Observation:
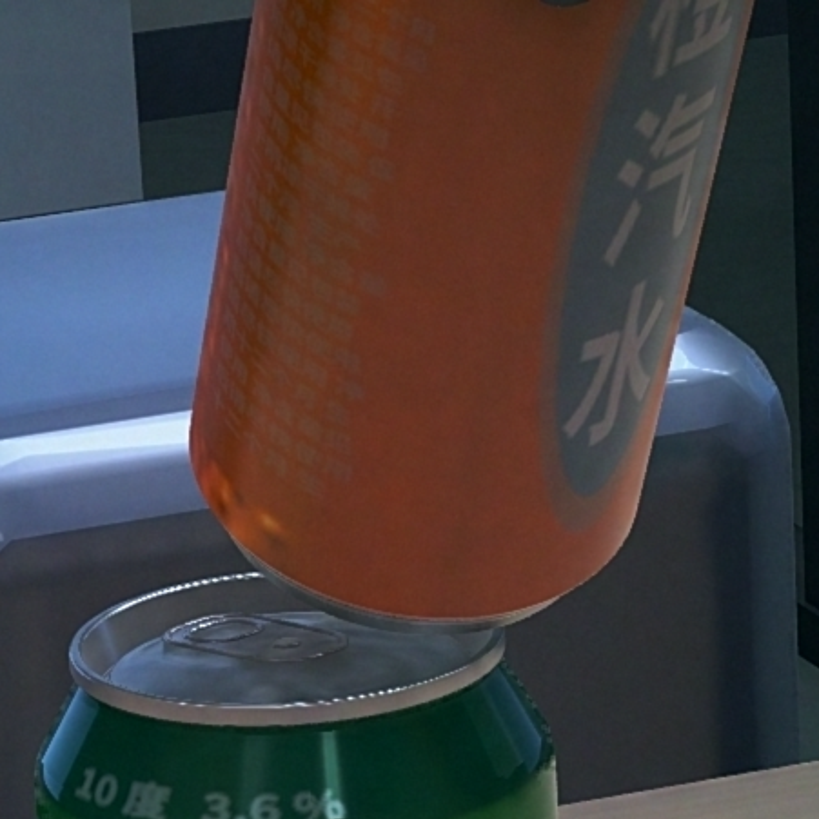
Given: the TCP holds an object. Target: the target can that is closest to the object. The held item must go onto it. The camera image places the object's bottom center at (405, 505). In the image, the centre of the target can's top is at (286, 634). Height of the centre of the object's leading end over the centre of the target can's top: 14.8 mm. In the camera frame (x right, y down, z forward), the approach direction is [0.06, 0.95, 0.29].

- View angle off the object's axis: 49°
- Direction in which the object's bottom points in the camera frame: [-0.12, 0.74, 0.67]
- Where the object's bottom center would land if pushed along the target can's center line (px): (411, 617)
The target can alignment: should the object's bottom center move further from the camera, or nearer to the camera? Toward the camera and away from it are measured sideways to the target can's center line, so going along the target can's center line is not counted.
Nearer
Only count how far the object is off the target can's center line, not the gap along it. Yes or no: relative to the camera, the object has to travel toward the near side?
Yes
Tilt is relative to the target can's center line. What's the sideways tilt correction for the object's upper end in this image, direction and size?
Left, 10°
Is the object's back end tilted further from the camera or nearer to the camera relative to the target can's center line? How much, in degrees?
25° nearer
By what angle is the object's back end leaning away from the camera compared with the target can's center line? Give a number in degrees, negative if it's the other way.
-25
